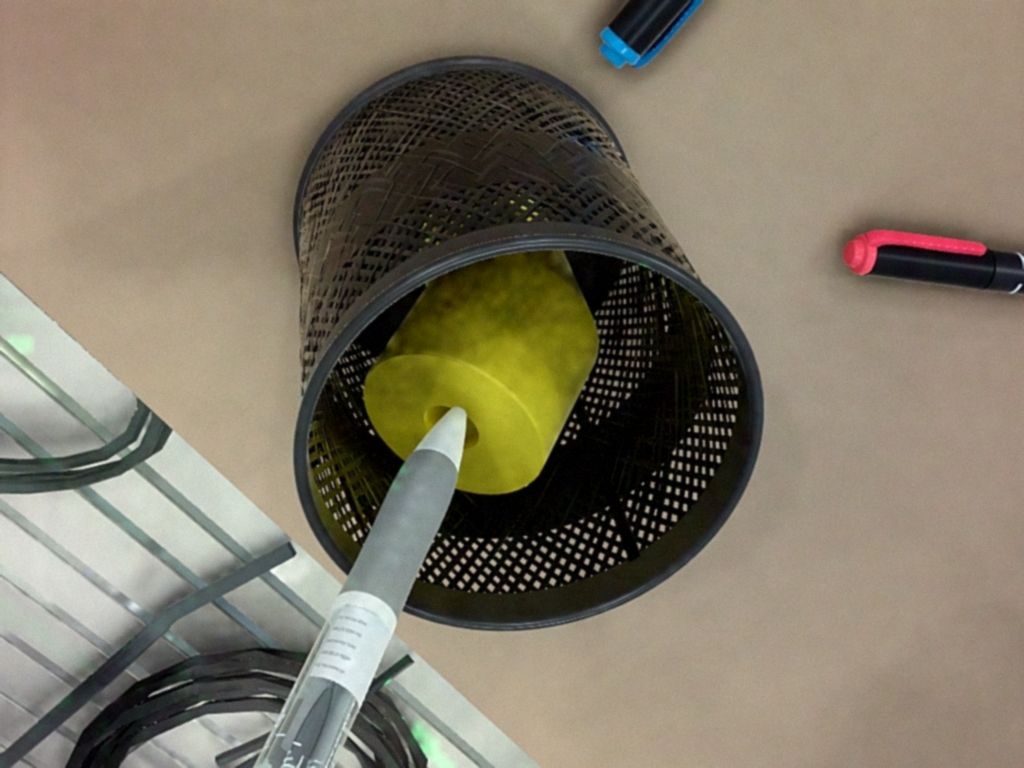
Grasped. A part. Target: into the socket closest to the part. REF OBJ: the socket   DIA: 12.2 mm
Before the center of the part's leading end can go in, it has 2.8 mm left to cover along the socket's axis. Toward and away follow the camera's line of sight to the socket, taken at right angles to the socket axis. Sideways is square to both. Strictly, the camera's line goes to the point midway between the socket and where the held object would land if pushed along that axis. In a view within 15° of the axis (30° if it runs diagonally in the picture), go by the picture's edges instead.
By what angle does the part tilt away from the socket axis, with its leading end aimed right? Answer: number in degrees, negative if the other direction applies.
-4.0

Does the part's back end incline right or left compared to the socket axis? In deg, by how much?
right, 4.0°

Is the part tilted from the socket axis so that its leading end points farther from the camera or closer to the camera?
farther

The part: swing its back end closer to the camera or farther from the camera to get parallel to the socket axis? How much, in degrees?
farther, 7.9°

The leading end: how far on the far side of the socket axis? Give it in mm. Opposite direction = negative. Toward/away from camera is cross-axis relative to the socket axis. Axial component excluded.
-9

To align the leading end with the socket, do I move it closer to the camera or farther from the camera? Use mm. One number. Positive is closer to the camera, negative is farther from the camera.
-9

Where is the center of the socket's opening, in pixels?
[451, 427]

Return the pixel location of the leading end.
[458, 412]

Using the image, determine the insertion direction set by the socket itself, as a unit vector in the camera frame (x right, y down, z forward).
[0.38, -0.67, 0.63]

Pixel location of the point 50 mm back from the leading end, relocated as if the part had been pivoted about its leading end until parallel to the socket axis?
[337, 619]

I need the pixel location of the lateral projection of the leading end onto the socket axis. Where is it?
[445, 437]

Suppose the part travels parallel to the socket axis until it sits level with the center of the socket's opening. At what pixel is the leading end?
[464, 402]
